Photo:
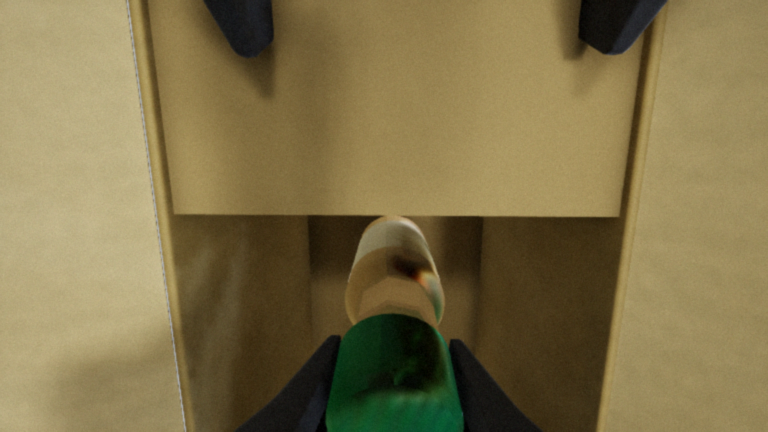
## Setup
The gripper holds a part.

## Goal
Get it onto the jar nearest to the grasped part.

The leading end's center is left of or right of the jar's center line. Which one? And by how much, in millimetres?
0.3 mm left
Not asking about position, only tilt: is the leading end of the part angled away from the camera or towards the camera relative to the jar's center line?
Towards
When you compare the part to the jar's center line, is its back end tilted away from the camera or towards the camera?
Away
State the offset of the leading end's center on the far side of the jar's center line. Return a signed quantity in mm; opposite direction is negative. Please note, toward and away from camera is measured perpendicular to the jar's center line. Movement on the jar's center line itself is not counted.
1.7
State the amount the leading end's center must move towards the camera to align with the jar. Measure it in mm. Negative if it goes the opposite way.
1.7
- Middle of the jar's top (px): (395, 341)
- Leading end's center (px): (393, 359)
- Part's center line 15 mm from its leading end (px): (393, 403)
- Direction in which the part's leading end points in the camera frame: [0.04, -0.35, 0.94]
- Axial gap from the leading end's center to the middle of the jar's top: 6.9 mm
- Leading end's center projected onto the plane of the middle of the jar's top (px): (394, 346)
